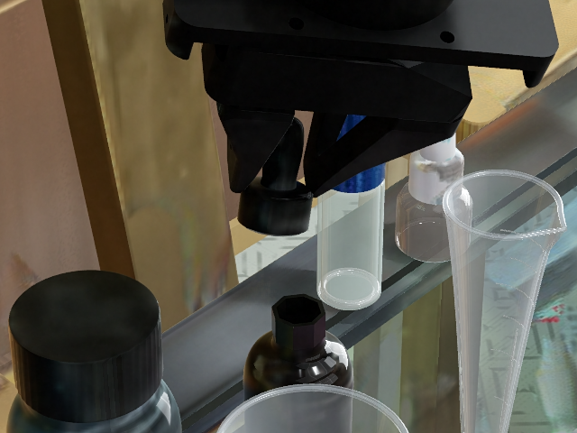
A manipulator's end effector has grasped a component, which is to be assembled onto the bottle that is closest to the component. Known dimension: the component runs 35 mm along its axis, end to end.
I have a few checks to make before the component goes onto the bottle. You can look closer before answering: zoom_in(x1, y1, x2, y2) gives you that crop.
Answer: zoom_in(120, 150, 390, 420)
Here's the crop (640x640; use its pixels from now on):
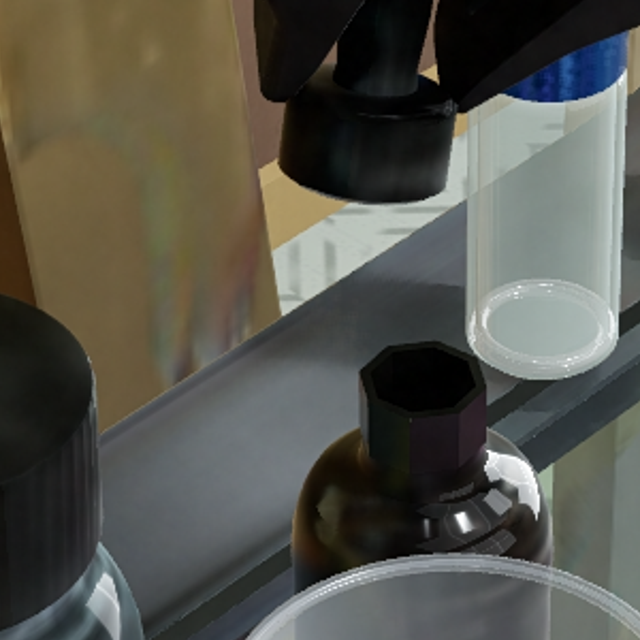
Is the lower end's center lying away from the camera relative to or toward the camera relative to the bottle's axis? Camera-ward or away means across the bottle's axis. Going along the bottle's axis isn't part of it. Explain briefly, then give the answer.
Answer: Lower end at (361, 179), bottle at (422, 379)
Gap along the axis ≈ 31.3 mm
Pushed straight on, it lands at (363, 372)
Its miss has a component of 7.2 px away from the camera
Scale that way ≈ 4.64 px/mm
Offset = 7.2 / 4.64 = 1.6 mm
Final answer: away
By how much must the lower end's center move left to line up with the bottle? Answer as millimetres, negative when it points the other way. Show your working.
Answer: Lower end at (361, 179), bottle at (422, 379)
Gap along the axis ≈ 31.3 mm
Pushed straight on, it lands at (363, 372)
Its miss has a component of 59.5 px left
Scale that way ≈ 7.55 px/mm
Offset = 59.5 / 7.55 = 7.9 mm
Final answer: -7.9
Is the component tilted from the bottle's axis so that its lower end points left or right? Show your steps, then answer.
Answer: Lower end at (361, 179)
20 mm back along its center line: (381, 32)
If it were straight, that would be at (360, 49)
The difference has a component of 21.0 px right
At about 7.91 px/mm, that's 21.0 / 7.91 = 2.7 mm
Its rear end leans asin(2.7 / 20) = 8° that way, so its lower end points left
Final answer: left
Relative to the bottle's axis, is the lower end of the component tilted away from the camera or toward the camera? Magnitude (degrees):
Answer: toward, 16 degrees
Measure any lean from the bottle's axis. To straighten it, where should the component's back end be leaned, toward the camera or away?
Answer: It should be leaned toward the camera.
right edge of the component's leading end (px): (446, 189)
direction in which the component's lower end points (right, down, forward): [-0.13, 0.94, 0.32]
